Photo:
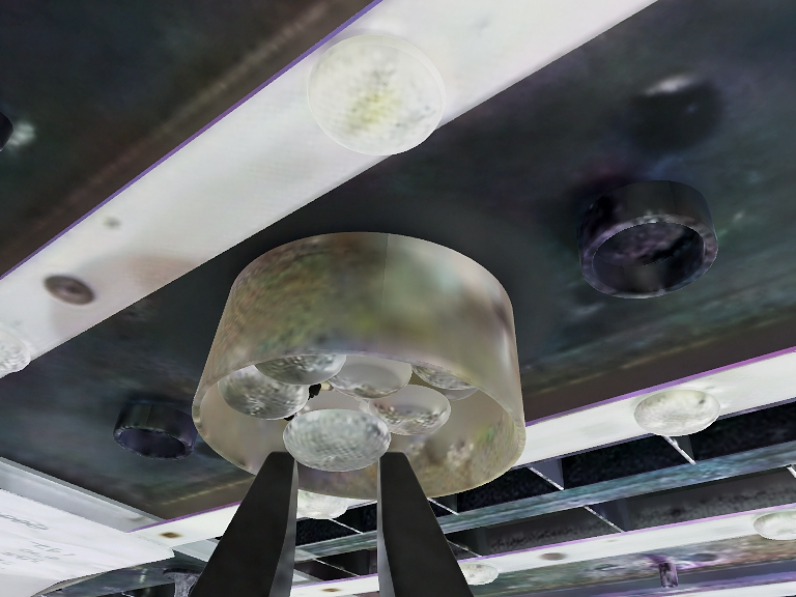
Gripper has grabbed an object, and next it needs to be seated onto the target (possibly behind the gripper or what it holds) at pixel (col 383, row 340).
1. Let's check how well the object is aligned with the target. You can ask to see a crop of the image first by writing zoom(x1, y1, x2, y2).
zoom(210, 250, 450, 490)
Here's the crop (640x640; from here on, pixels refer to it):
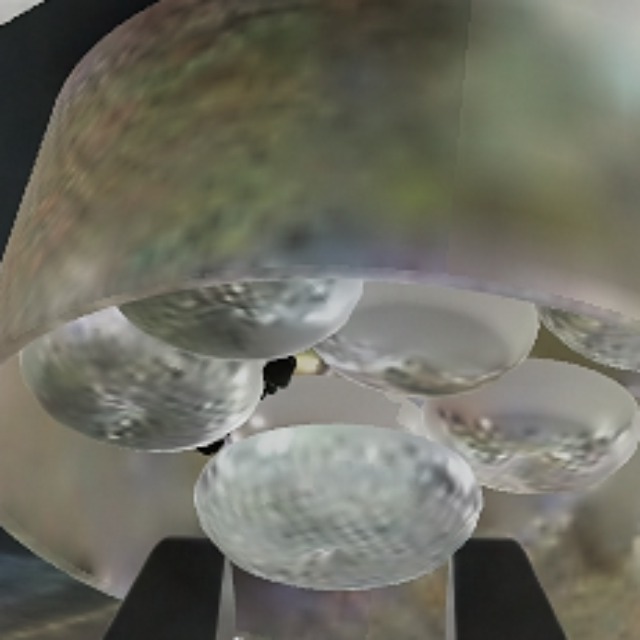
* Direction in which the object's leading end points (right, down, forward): [-0.02, -0.81, 0.59]
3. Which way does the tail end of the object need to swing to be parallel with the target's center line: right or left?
Left
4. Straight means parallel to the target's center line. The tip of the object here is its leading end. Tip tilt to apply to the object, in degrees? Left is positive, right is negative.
-5°
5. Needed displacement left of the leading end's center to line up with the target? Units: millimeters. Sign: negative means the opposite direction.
-5.4
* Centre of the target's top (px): (463,242)
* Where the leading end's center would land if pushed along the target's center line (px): (367,275)
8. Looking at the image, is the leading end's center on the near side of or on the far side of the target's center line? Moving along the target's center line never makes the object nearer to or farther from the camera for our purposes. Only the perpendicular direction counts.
Far side
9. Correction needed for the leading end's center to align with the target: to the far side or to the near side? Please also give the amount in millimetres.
Near side, 4.7 mm
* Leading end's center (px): (339,486)
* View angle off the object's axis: 65°
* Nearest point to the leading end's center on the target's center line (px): (442,458)
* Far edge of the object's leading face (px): (336,544)
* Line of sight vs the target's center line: 57°
